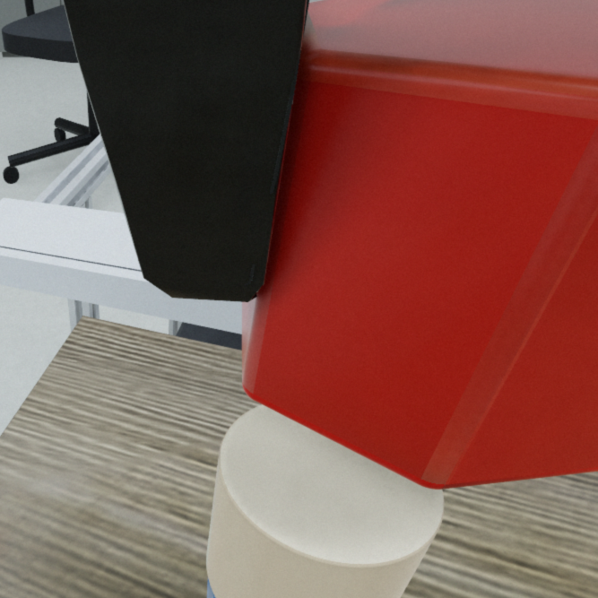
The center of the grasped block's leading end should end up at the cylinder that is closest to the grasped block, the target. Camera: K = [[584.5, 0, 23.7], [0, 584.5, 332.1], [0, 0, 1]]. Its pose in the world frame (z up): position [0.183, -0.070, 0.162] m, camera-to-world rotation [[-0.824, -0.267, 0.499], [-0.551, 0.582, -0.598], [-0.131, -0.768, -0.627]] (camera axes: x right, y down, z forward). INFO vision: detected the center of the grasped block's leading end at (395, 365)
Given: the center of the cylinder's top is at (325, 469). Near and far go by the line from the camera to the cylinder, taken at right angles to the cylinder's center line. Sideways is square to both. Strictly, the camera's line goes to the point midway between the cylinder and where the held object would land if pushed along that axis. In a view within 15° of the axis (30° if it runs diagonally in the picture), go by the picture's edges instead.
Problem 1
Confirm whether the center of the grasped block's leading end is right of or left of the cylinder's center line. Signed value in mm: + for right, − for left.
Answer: 3.9

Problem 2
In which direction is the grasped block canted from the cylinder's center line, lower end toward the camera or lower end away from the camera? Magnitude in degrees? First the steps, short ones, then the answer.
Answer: If it were straight, the grasped block would be seen about 51° from end-on
It's seen about 51° from end-on
Its upper end leans 51 - 51 = 0°
=> 0 degrees

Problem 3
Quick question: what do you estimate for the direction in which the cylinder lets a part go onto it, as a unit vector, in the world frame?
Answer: [0.00, 0.00, -1.00]

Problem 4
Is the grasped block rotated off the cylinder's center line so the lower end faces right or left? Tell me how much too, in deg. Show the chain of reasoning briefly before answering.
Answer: Lower end at (395, 365)
30 mm back along its center line: (484, 132)
If it were straight, that would be at (480, 133)
The difference has a component of 3.7 px right
At about 12.84 px/mm, that's 3.7 / 12.84 = 0.3 mm
Its upper end leans asin(0.3 / 30) = 1° that way, so its lower end points left
=> left, 1 degree

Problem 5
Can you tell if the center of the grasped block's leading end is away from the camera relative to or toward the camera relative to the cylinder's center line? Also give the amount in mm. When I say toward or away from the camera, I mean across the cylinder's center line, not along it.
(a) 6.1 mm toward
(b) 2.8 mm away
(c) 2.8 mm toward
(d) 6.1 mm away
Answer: d

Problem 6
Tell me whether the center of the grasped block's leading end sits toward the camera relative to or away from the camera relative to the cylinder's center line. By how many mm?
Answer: away, 6.1 mm

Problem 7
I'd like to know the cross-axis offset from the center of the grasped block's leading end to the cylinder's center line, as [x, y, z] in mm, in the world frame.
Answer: [4.0, 6.1, 0.0]

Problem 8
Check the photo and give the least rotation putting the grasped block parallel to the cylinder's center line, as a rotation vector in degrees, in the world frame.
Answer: [-1, 1, 0]

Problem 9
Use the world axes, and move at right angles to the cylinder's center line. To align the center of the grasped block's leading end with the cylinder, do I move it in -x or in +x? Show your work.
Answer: Move right ≈ -3.9 mm, along [-1.00, 0.02, 0.00]
Move away from the camera ≈ -6.1 mm, along [-0.02, -1.00, 0.00]
x: -3.9 × -1.0 + -6.1 × -0.02 = 4.0 mm
=> +x
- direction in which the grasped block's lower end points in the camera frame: [0.12, 0.77, 0.62]
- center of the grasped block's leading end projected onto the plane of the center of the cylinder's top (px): (365, 449)
